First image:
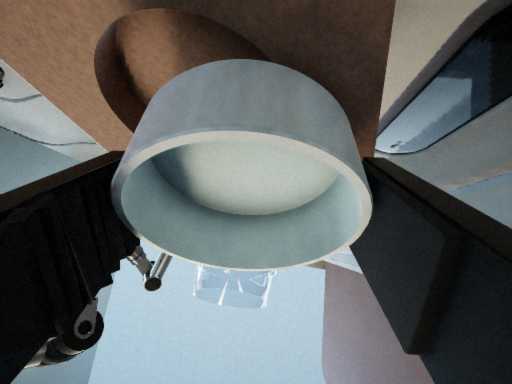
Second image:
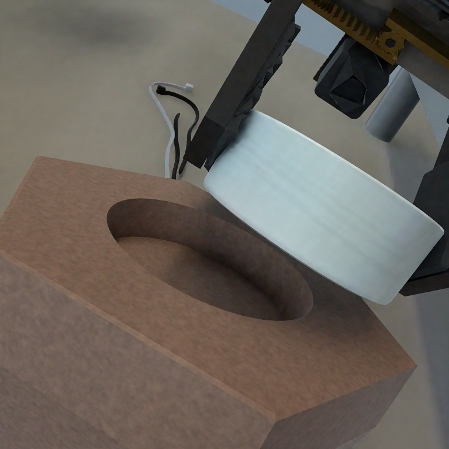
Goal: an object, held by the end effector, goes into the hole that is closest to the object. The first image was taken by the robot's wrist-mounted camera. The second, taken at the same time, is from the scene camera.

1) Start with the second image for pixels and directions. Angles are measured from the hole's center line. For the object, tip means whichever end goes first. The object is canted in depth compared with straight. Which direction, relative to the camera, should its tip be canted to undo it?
Away from the camera

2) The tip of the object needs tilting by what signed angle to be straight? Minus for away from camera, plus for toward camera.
-9°

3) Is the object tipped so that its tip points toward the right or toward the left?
Its tip points toward the left.

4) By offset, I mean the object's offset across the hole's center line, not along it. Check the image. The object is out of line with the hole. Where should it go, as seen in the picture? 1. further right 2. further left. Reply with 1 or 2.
2

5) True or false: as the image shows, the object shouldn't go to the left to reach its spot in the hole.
False

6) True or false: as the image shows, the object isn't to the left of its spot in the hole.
True
